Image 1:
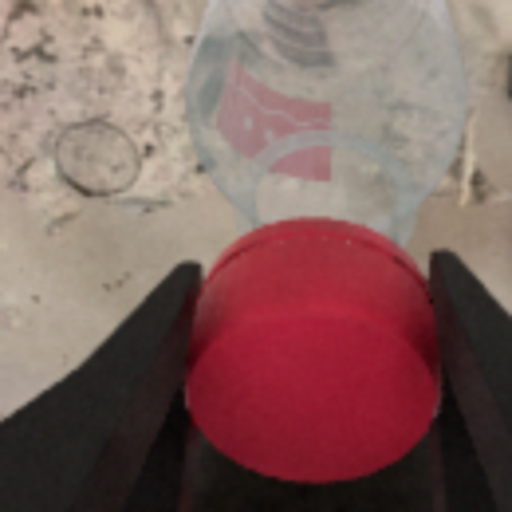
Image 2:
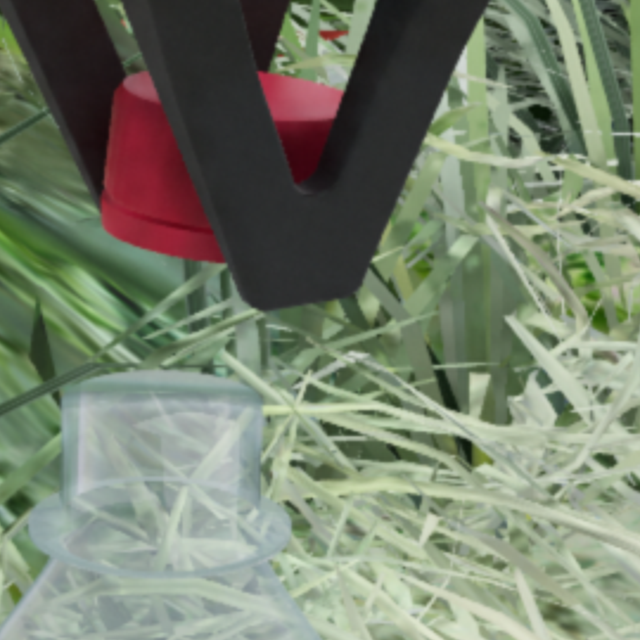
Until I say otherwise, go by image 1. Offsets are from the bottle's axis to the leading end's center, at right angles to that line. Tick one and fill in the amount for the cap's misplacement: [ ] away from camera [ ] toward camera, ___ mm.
Toward camera, 9.3 mm
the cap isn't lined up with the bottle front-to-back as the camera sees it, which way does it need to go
back, away from the camera
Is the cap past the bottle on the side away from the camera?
No
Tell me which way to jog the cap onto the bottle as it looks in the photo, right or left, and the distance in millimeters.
Right, 1.4 millimeters
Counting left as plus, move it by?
-1.4 mm
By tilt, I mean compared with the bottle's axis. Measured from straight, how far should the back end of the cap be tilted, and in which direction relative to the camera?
5°, away from the camera
